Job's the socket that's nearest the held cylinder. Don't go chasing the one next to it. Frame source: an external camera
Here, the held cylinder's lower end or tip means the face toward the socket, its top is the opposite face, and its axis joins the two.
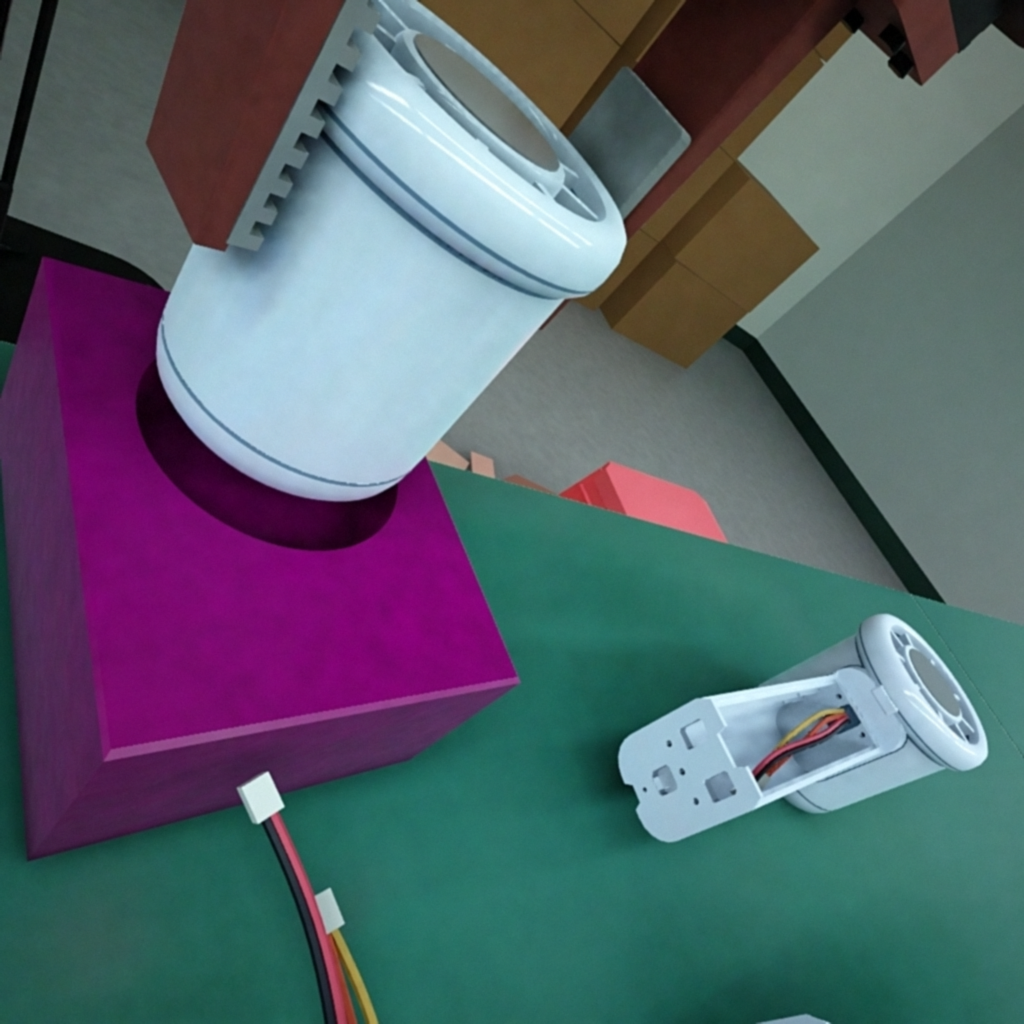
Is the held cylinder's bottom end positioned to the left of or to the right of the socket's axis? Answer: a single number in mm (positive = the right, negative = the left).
-2.1
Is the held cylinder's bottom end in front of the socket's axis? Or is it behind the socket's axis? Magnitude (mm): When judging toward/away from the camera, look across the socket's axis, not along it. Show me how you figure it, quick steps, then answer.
Lower end at (291, 403), socket at (282, 437)
Gap along the axis ≈ 6.9 mm
Pushed straight in, it lands at (275, 426)
Its miss has a component of 6.1 px away from the viewer
Scale that way ≈ 3.3 px/mm
Offset = 6.1 / 3.3 = 1.8 mm
Final answer: 1.8 mm behind
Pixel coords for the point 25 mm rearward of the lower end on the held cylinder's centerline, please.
(355, 307)
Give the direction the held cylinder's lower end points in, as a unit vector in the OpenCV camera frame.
[-0.62, 0.57, 0.54]
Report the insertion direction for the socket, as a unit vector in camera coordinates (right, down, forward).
[-0.62, 0.57, 0.54]
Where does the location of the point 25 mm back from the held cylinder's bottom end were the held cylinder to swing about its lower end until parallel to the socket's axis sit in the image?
(354, 307)
